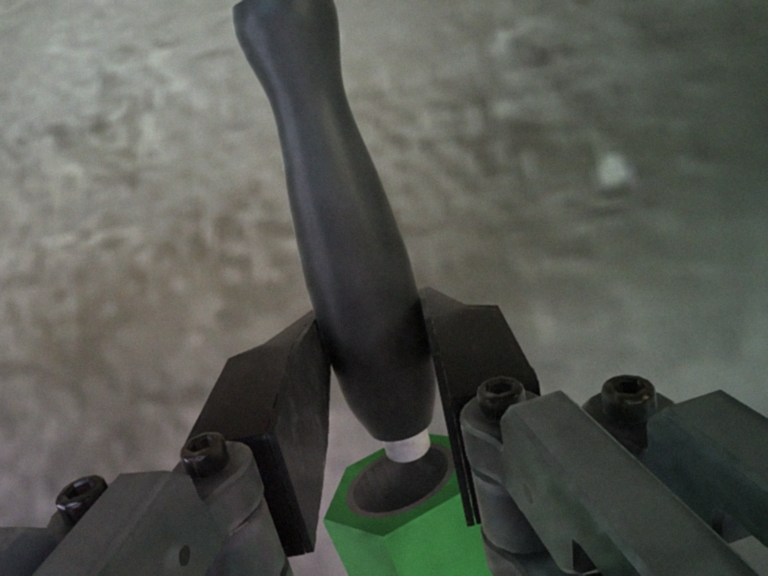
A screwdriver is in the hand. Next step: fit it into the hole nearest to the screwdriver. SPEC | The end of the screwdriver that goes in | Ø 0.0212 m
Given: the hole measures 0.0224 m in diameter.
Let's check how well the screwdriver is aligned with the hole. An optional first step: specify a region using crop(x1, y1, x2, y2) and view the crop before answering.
crop(220, 140, 650, 570)
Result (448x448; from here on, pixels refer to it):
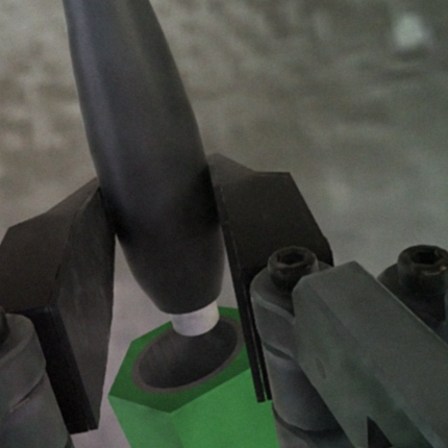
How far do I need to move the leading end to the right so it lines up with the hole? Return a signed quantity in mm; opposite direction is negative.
-4.3
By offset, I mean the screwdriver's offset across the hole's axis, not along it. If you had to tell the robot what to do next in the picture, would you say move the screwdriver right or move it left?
I'd say move it left.
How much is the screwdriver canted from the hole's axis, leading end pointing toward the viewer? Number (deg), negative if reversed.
-6
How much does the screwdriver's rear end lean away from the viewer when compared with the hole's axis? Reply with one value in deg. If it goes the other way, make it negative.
-6
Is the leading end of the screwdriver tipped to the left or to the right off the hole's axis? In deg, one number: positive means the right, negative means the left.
-6
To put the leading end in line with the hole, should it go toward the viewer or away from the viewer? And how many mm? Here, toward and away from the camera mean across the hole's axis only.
toward, 4.4 mm
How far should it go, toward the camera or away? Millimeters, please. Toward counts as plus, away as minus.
+4.4 mm
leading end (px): (196,322)
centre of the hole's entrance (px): (187,351)
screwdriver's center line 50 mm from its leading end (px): (134,107)
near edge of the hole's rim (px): (198,379)
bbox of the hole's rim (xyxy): [138, 319, 237, 387]
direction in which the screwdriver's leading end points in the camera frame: [0.25, 0.91, 0.32]
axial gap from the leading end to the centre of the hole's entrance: 3.0 mm
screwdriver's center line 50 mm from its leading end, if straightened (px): (107,111)
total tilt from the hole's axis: 9 degrees
